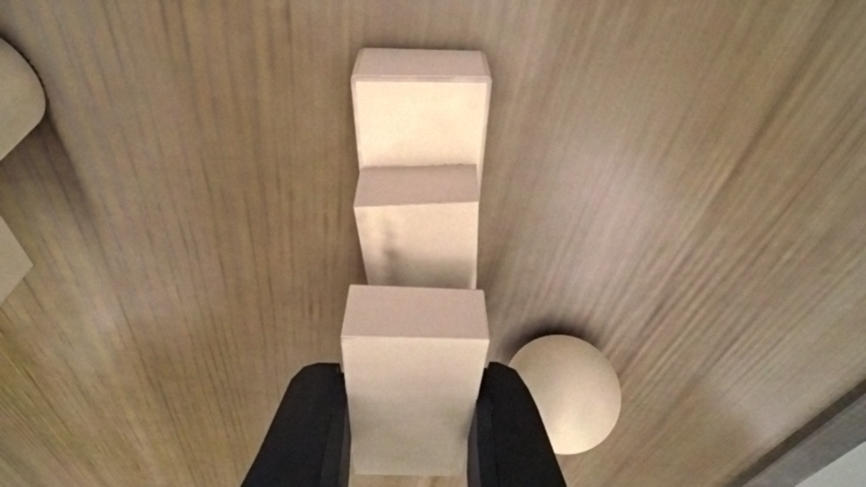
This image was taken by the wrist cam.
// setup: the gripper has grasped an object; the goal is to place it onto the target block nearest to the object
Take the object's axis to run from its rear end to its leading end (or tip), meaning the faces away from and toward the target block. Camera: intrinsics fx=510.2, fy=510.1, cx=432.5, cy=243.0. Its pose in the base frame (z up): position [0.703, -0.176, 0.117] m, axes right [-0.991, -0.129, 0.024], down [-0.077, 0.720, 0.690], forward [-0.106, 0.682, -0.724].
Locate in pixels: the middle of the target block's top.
[422, 293]

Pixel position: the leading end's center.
[412, 368]

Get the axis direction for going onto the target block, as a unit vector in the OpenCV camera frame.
[-0.02, -0.69, 0.72]

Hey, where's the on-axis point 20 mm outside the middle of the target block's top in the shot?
[423, 359]

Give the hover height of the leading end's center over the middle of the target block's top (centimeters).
1.39

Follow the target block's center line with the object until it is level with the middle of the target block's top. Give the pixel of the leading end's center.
[412, 325]

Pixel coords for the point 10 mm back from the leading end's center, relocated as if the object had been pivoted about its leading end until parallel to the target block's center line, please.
[412, 403]

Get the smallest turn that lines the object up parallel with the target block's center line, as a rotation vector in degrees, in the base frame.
[-2, -1, 0]

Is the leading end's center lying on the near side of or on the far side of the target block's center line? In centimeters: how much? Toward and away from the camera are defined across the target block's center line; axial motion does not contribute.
1.33 cm to the far side

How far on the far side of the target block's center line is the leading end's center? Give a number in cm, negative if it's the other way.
1.33

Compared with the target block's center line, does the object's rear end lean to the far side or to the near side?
near side

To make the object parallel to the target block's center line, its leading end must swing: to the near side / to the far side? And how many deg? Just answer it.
2.3° to the near side

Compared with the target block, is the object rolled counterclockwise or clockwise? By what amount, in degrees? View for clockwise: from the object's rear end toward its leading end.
5.6° clockwise

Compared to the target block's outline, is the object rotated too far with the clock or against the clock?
with

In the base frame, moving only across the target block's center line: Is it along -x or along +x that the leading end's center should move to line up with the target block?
-x

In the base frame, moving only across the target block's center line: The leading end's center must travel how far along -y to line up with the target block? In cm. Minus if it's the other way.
1.35

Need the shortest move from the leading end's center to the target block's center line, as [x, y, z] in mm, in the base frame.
[-1.2, -13.5, 0.0]

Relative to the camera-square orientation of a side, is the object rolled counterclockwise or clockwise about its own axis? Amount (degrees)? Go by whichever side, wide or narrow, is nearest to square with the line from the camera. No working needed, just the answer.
1.2° clockwise

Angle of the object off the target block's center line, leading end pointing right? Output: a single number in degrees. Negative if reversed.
0.6
